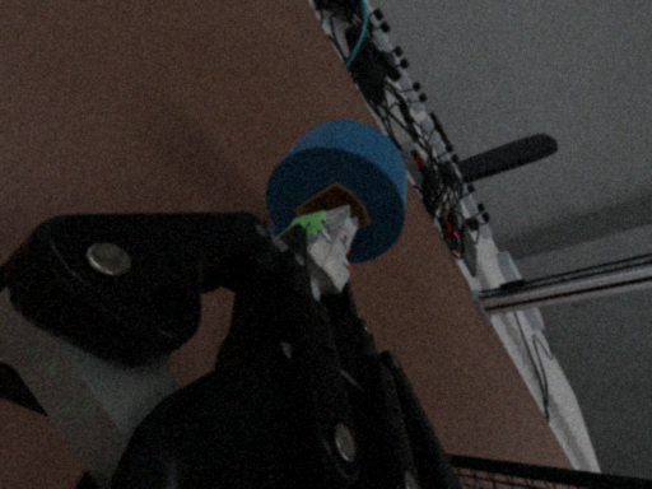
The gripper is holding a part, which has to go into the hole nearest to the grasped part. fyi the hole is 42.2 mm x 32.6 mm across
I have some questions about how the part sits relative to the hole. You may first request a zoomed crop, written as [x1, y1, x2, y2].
[240, 130, 380, 270]
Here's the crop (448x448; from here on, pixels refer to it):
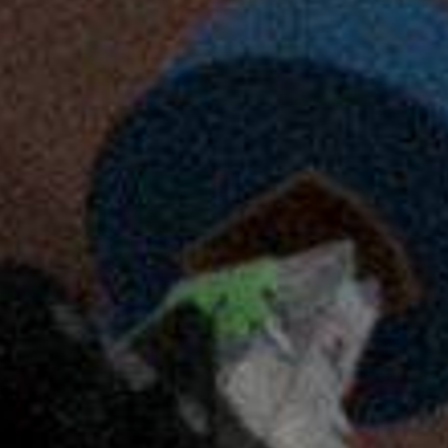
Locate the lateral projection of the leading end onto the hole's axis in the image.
(284, 301)
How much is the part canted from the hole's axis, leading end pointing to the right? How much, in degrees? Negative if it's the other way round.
5.3
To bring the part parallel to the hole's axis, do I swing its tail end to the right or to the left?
right
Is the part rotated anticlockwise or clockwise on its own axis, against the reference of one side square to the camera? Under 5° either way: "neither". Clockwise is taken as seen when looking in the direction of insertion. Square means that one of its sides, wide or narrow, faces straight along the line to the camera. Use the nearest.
clockwise
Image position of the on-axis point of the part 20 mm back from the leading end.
(256, 349)
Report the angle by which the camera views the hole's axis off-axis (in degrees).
39.9
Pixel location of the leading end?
(295, 278)
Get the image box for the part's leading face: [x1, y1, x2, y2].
[217, 237, 380, 314]
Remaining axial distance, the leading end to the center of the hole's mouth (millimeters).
8.6 mm
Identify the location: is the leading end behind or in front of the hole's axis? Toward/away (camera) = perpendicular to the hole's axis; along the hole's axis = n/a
in front
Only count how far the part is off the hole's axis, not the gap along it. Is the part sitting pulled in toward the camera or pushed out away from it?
Pulled in toward the camera, 6.5 mm.
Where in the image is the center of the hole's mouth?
(294, 275)
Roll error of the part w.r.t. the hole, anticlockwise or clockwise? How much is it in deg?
8.8° clockwise
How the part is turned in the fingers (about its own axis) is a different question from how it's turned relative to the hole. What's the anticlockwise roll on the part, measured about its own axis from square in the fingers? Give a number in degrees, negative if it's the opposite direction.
-7.4
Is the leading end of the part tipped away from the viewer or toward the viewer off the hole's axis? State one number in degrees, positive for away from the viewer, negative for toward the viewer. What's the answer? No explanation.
-6.0
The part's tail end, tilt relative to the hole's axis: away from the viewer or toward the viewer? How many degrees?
6.0° away
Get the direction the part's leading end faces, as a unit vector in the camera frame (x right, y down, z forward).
[0.36, -0.70, 0.61]
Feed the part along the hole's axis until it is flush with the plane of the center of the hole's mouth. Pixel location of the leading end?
(305, 252)
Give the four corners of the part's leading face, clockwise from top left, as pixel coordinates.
(217, 276), (353, 237), (380, 280), (245, 314)
